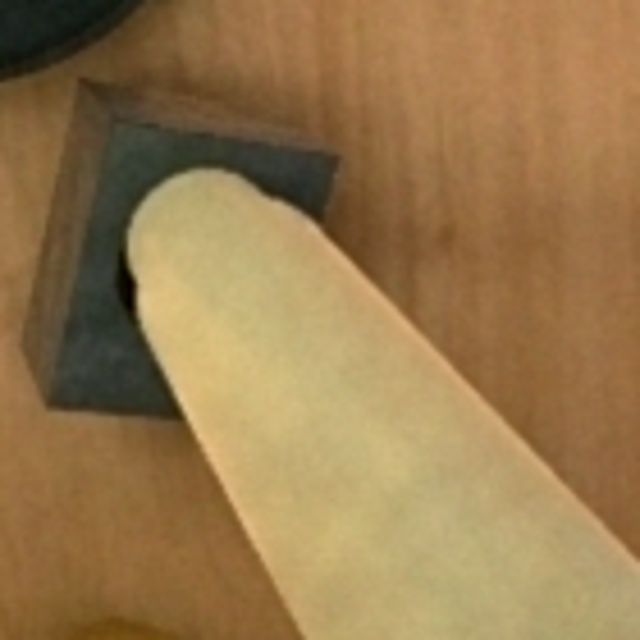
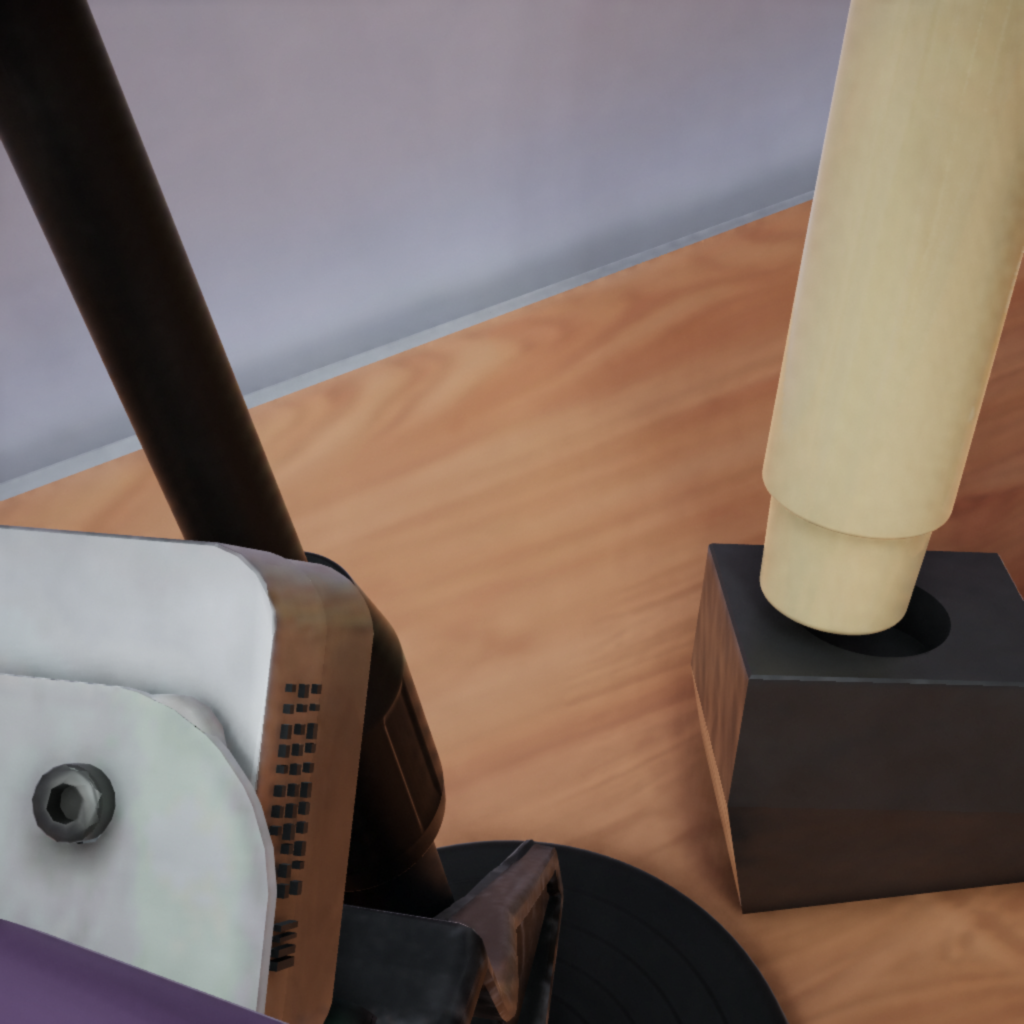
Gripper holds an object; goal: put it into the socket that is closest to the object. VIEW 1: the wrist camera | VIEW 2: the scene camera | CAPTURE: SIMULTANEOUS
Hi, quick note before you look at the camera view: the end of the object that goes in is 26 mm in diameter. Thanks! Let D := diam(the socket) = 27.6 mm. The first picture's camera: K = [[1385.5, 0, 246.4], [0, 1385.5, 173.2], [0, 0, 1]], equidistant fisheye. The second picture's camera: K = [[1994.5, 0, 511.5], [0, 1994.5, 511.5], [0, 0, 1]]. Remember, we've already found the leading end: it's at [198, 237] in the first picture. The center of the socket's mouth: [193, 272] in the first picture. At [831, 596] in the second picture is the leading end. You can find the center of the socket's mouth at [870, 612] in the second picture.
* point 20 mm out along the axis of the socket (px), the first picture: [229, 319]
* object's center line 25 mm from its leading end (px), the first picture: [243, 300]
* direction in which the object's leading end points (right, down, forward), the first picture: [-0.31, -0.35, 0.89]
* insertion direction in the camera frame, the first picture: [-0.32, -0.32, 0.89]
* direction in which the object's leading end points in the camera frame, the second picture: [-0.11, 0.86, 0.50]
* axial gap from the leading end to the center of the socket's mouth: 4.3 mm
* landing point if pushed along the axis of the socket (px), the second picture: [827, 618]
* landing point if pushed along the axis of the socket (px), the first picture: [191, 228]

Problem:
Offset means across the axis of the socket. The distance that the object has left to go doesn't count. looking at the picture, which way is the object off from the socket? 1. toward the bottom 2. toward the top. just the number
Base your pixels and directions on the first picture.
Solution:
2

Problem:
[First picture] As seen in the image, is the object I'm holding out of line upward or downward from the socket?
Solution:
upward

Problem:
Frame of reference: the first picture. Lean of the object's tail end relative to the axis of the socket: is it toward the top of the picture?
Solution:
no

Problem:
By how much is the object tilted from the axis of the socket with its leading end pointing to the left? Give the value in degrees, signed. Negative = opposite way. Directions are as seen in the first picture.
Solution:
-1

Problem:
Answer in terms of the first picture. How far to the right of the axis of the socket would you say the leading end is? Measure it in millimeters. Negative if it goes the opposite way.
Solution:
-0.3
